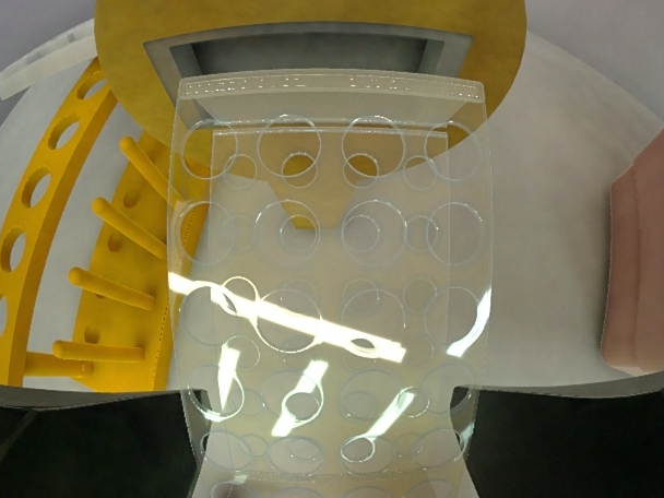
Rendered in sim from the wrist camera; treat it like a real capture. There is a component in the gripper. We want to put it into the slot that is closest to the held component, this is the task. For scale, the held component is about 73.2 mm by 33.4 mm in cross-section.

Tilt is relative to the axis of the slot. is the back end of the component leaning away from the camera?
yes
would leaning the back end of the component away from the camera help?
no
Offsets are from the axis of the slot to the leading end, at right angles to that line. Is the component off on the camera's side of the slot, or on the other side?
the camera's side
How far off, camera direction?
1.2 mm too close to the camera.
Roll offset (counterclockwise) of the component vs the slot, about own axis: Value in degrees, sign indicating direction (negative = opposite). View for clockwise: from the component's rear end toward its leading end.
0
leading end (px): (331, 97)
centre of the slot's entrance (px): (305, 79)
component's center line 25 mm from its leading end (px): (330, 186)
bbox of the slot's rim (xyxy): [168, 41, 445, 122]
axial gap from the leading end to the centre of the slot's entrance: 8.4 mm
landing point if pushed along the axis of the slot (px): (331, 77)
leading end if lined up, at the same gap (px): (304, 99)
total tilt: 20 degrees
